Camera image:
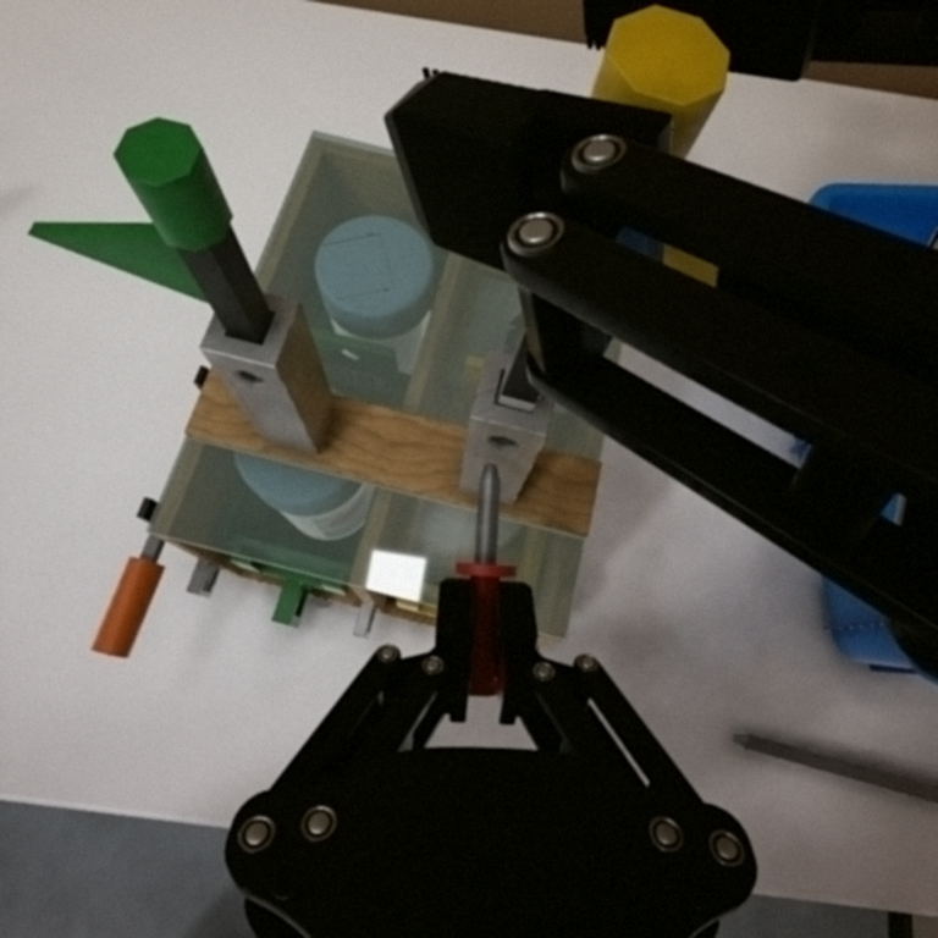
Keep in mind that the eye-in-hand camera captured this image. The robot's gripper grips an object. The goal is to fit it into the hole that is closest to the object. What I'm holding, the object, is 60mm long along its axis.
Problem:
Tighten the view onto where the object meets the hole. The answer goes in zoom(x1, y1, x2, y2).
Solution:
zoom(390, 400, 570, 580)
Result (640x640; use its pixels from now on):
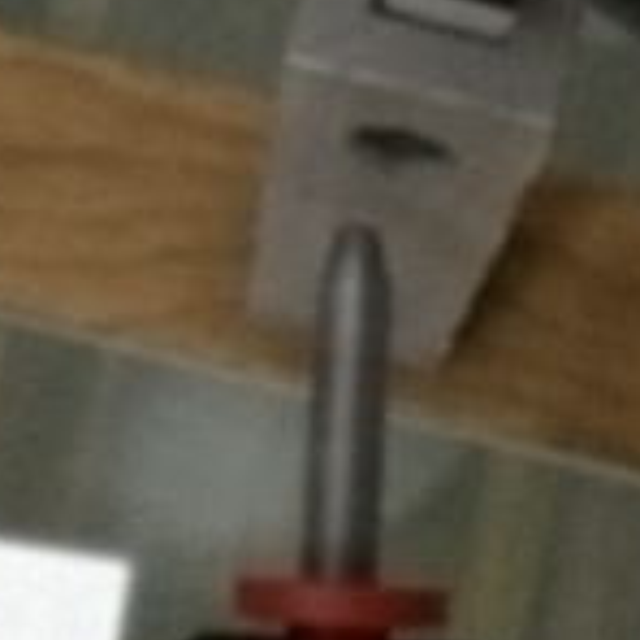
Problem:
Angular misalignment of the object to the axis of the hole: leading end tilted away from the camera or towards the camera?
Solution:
Towards
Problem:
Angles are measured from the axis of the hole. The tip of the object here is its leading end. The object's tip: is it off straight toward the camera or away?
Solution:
Toward, by 10°.
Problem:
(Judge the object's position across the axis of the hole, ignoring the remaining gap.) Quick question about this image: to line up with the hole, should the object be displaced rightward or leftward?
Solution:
It should be displaced rightward.
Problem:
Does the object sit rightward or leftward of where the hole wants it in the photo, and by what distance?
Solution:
Leftward, 2 mm
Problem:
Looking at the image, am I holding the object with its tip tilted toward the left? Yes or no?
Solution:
Yes
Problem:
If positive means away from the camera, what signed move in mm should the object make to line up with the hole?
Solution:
-6 mm
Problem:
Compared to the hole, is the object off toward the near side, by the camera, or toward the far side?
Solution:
Toward the far side, 6 mm.
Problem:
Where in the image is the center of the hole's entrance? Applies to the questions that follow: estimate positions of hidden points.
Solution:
(400, 150)
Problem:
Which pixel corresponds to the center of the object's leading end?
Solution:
(358, 226)
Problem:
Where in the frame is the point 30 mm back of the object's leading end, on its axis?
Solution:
(336, 623)
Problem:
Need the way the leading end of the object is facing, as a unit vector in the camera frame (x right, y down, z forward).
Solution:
[0.06, -0.99, 0.14]
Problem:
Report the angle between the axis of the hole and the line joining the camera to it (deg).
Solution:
69 degrees
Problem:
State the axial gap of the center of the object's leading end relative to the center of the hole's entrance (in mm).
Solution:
5 mm
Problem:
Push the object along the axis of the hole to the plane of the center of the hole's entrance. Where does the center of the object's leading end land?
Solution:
(371, 172)
